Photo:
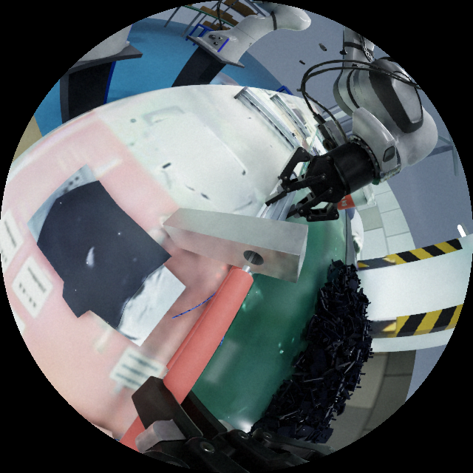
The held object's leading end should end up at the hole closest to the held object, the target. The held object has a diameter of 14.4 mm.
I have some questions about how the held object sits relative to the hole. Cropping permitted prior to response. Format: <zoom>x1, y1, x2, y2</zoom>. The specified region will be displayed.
<zoom>180, 200, 300, 320</zoom>
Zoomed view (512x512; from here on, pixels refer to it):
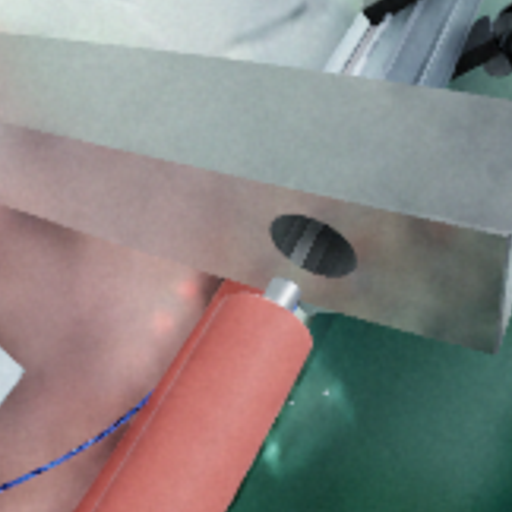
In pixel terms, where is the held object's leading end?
(287, 285)
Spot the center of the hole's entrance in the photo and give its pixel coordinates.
(312, 247)
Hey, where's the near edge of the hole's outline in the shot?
(325, 223)
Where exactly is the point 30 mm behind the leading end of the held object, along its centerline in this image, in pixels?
(188, 461)
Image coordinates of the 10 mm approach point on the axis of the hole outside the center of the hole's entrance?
(285, 296)
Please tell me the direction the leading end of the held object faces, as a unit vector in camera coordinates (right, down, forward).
[0.45, -0.68, 0.58]
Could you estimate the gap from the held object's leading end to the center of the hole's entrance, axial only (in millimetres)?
10.0 mm
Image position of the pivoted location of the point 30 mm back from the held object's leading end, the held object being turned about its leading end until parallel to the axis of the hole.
(186, 460)
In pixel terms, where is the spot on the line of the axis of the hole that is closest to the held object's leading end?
(285, 296)
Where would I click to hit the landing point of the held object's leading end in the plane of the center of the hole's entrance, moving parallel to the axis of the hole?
(315, 236)
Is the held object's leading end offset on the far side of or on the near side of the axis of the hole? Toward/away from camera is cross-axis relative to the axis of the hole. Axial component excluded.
near side
